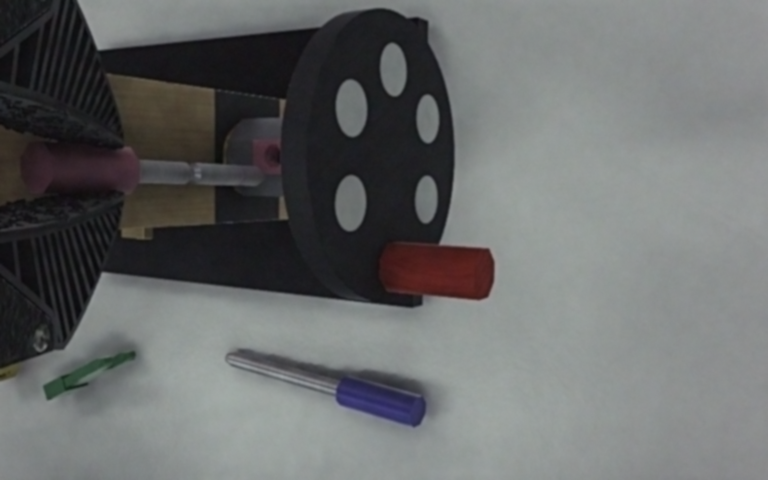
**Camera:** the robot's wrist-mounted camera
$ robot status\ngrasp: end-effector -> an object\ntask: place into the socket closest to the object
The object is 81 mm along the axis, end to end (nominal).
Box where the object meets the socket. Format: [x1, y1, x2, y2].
[160, 110, 280, 230]
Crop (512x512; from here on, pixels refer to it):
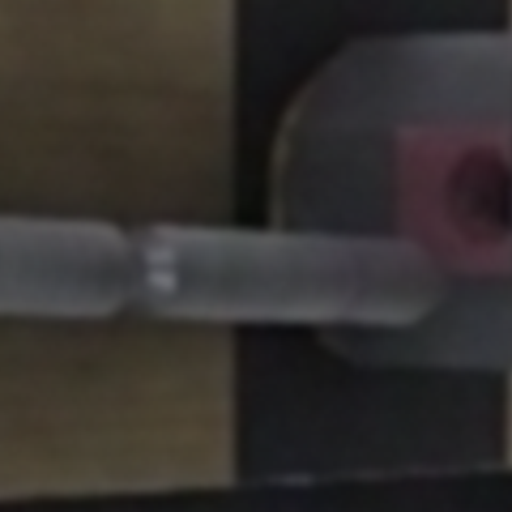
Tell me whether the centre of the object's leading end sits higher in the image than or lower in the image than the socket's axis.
lower
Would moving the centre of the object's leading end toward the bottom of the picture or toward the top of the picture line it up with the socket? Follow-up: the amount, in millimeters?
6.4 mm up
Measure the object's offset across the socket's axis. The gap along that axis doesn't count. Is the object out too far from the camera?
Yes
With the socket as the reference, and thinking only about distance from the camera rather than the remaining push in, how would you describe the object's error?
Further from the camera than the target
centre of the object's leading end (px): (435, 283)
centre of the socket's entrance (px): (481, 199)
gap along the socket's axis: 3.0 mm
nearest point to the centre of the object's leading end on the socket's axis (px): (456, 198)
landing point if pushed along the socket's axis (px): (460, 283)
